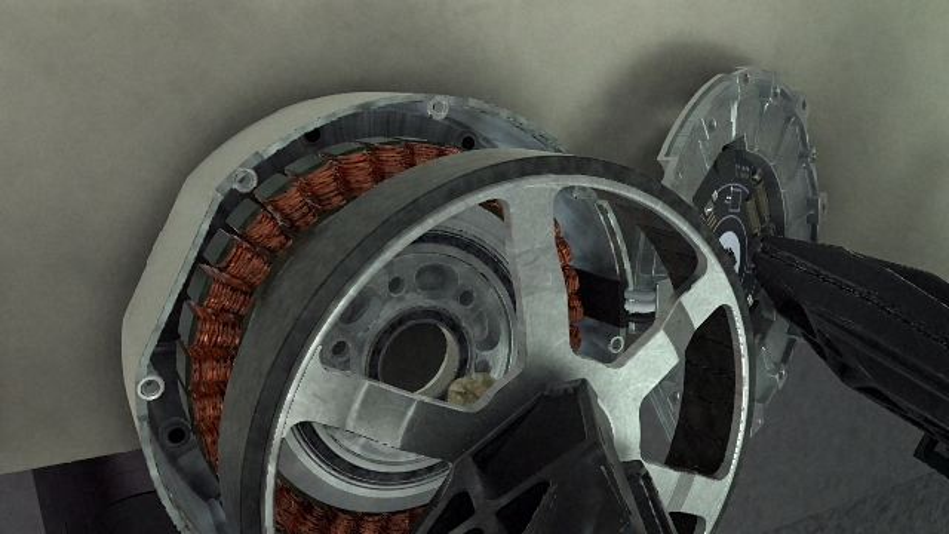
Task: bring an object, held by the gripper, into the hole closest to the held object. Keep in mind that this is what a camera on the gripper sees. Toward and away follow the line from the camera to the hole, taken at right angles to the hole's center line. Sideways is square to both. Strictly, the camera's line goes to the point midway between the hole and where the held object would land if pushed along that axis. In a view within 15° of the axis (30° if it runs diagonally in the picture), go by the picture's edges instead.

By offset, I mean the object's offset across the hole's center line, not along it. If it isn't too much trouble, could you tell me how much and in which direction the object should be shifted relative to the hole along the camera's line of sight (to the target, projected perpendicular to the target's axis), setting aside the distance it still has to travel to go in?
4.7 mm toward the camera

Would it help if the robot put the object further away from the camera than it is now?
No

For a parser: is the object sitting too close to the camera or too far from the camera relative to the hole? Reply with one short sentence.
It is too far from the camera.
